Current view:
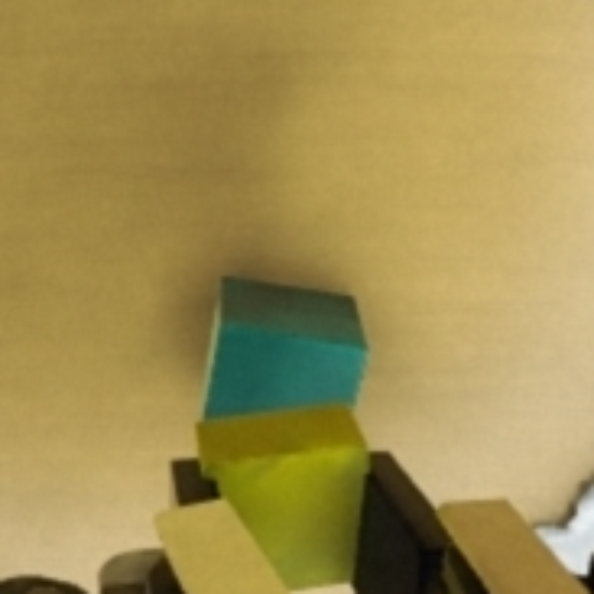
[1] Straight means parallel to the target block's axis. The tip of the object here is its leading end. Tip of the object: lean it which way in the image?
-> Right

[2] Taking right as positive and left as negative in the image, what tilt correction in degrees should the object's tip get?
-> 8°

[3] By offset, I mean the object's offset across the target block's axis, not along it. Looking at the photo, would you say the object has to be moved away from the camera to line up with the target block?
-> Yes

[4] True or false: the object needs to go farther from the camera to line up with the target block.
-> True

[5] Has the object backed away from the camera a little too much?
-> No

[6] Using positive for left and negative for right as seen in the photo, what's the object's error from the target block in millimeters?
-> +1.9 mm

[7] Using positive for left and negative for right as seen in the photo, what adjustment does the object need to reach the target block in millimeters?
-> -1.9 mm

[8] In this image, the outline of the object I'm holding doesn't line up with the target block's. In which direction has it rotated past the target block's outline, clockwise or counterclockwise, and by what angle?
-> Counterclockwise, 14°.

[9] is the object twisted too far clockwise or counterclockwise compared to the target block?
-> counterclockwise

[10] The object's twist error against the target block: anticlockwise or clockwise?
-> The twist error is anticlockwise.
